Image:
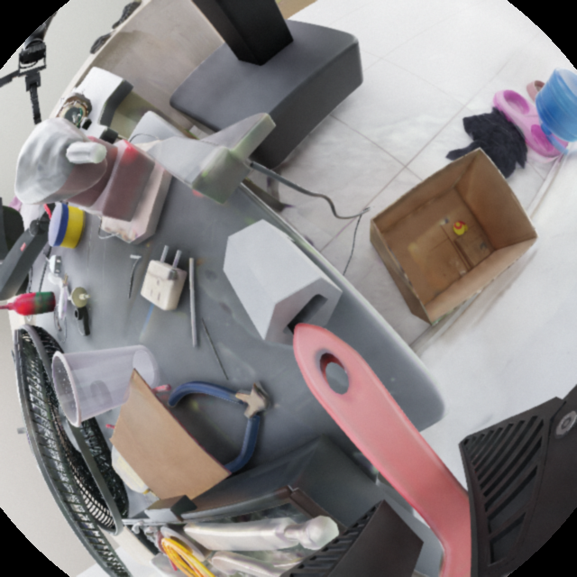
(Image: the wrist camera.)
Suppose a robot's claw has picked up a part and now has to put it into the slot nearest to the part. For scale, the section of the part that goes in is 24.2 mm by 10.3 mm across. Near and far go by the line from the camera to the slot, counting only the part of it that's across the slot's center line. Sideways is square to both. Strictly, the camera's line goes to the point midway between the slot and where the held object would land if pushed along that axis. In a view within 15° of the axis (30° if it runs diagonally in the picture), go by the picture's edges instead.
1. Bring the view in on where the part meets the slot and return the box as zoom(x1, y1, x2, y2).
zoom(240, 280, 450, 490)
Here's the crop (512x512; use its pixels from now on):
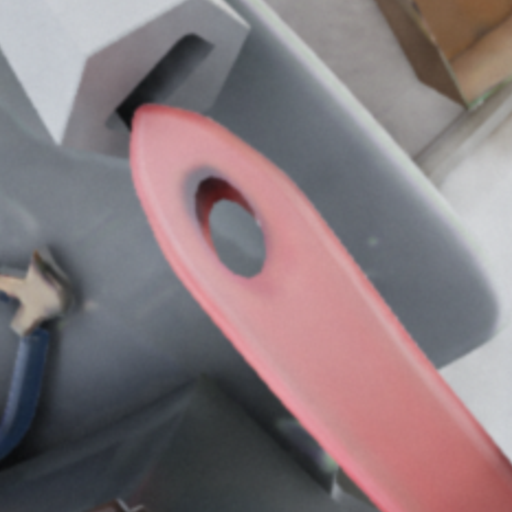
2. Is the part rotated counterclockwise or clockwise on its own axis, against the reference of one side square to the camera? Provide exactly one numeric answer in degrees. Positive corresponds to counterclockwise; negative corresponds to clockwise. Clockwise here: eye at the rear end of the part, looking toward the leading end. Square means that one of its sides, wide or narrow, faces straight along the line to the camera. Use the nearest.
-4
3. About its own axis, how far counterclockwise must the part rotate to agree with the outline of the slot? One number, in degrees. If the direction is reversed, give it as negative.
23
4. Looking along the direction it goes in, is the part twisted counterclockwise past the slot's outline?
No.
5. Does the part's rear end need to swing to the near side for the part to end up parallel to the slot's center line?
No
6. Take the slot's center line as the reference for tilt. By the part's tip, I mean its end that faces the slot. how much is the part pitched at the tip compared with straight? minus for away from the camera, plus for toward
-4°
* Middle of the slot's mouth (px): x=159, y=86
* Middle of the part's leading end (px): x=145, y=115
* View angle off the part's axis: 56°
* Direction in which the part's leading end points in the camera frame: [-0.49, -0.56, 0.67]
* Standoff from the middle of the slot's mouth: 3.2 mm
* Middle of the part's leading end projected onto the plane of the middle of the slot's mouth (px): x=136, y=104
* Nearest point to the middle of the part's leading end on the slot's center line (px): x=167, y=97
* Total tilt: 4°
